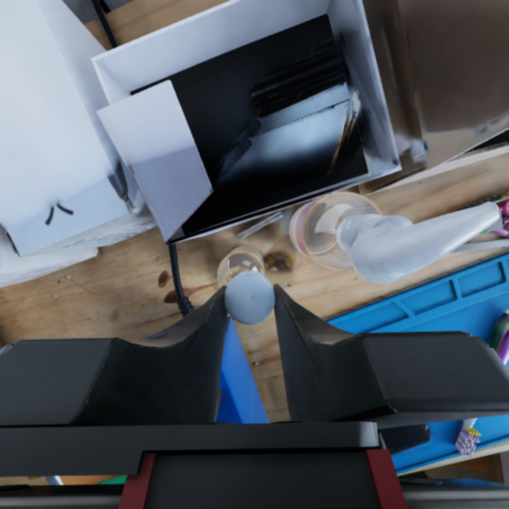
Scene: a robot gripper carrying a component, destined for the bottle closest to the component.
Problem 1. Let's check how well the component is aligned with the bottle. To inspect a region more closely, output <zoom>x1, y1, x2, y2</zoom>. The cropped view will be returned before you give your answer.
<zoom>160, 240, 290, 370</zoom>
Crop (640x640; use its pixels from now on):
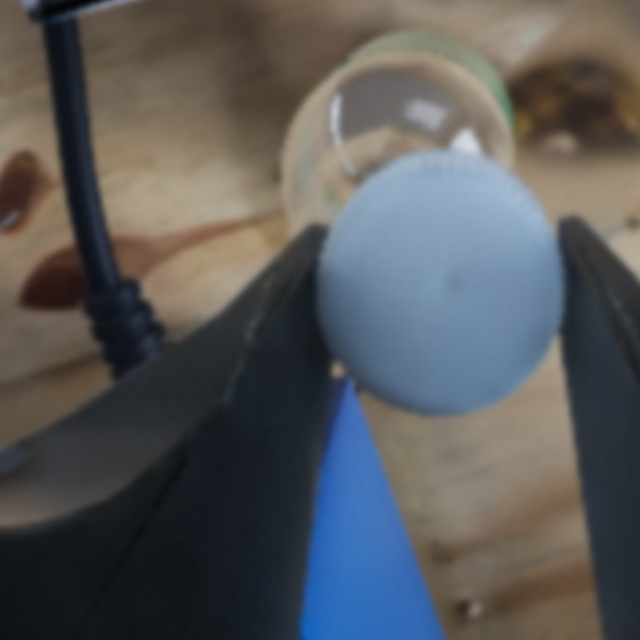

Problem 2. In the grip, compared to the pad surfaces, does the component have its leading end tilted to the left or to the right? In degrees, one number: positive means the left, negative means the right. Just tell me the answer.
1

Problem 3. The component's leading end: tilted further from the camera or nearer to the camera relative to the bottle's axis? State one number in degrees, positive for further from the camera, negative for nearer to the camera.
7

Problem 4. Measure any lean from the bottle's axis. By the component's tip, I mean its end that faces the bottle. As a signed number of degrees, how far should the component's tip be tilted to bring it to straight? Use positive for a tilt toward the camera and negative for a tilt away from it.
+7°

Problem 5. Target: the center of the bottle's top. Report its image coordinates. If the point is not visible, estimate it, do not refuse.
(373, 238)

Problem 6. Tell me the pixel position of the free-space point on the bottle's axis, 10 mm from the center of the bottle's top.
(365, 259)

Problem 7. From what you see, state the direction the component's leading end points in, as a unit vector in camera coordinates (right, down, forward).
[0.00, -0.02, 1.00]

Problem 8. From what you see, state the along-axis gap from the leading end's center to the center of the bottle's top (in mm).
6.3 mm

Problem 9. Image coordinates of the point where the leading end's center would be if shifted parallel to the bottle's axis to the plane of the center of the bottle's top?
(444, 245)

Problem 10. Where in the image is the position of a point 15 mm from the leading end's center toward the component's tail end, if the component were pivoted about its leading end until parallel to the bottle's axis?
(438, 294)
